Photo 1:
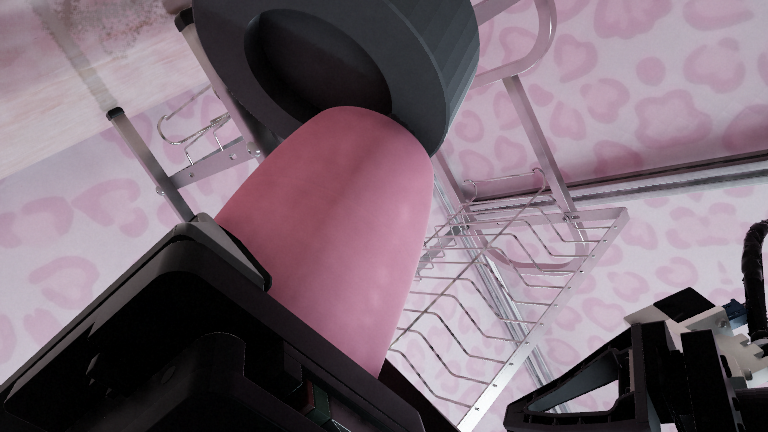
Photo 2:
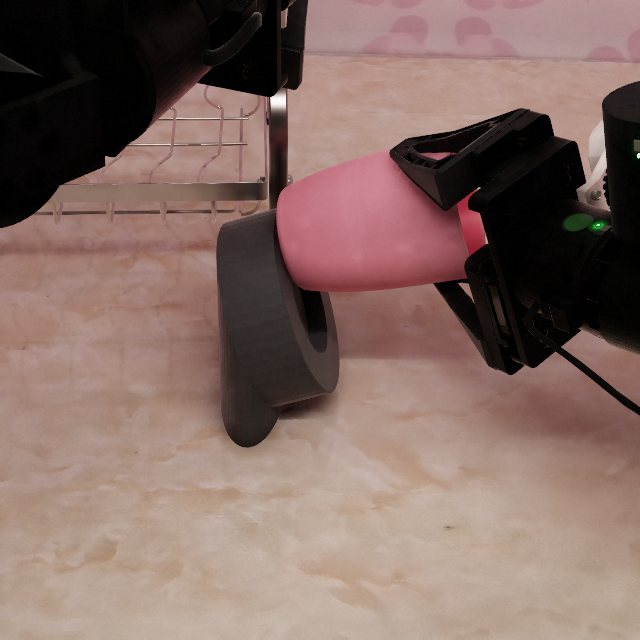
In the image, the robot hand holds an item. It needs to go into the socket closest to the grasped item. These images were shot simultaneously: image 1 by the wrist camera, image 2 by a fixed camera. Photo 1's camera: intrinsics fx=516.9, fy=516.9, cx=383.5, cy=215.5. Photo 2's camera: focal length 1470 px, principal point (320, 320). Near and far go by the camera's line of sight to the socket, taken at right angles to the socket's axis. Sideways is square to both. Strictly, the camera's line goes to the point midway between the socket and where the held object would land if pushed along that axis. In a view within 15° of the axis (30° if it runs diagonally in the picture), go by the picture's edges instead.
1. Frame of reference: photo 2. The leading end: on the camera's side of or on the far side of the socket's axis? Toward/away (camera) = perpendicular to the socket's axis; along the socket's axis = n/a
camera's side

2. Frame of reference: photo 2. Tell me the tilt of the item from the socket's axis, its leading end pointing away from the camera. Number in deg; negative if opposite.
3

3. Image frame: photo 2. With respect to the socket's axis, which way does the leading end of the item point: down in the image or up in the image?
up
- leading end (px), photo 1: (372, 155)
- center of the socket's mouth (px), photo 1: (316, 81)
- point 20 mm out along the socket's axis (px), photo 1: (292, 117)
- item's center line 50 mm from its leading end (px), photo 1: (320, 247)
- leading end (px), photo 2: (291, 239)
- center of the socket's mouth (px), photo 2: (308, 299)
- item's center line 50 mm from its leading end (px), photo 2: (377, 222)
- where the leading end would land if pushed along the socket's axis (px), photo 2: (285, 241)
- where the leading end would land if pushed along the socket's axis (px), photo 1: (375, 149)
